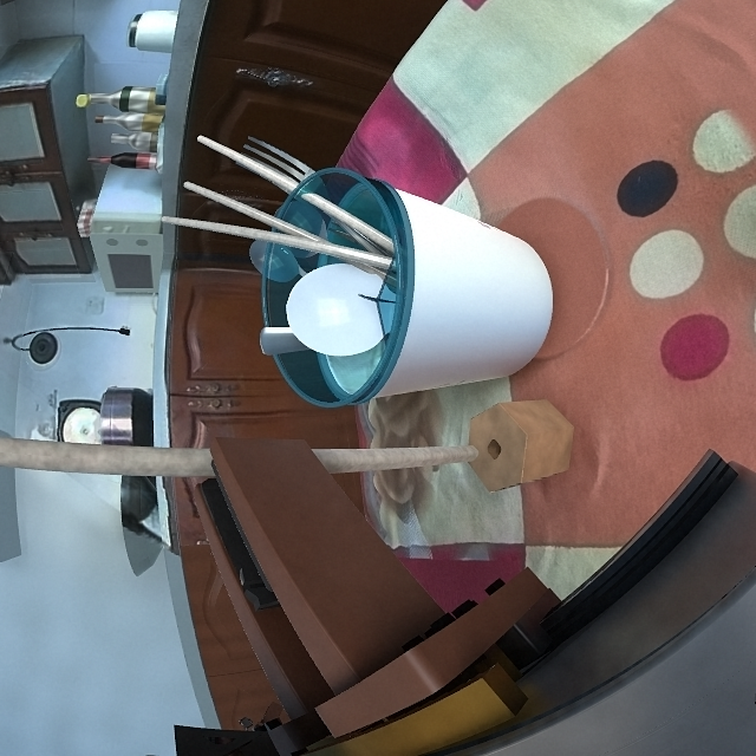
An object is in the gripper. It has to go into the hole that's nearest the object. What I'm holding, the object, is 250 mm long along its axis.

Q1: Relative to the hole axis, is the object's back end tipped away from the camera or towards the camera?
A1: Towards

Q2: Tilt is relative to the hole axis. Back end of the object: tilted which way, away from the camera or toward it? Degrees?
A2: Toward the camera, 21°

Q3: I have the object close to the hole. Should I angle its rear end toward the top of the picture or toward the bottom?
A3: Bottom
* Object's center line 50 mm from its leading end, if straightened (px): (384, 465)
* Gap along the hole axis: 21 mm
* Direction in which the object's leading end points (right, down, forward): [0.67, 0.12, 0.73]
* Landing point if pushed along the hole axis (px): (502, 448)
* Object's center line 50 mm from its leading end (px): (412, 457)

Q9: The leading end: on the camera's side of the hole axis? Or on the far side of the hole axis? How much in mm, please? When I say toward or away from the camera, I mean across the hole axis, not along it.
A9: Camera's side, 6 mm
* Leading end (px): (472, 453)
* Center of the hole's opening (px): (494, 449)
